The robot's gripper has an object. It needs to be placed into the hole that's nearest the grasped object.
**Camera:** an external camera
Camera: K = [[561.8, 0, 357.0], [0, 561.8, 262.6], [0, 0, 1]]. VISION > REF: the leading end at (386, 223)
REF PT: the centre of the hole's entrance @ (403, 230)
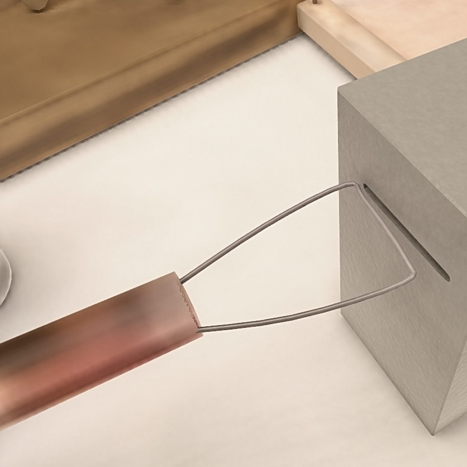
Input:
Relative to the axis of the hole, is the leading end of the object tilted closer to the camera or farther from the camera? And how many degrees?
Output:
8° closer
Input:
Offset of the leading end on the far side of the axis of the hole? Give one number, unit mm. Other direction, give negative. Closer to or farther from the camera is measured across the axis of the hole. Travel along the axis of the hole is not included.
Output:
1.3
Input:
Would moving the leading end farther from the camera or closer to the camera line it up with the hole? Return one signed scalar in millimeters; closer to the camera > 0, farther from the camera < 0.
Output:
1.3
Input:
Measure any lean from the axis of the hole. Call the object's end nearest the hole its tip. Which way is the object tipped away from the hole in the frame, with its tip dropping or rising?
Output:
dropping
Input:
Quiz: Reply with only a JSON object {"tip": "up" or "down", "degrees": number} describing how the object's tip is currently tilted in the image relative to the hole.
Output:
{"tip": "down", "degrees": 2}
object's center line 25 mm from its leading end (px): (297, 263)
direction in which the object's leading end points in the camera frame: [0.89, -0.41, 0.21]
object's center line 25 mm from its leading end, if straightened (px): (301, 265)
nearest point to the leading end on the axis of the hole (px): (395, 234)
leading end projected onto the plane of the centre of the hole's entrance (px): (395, 219)
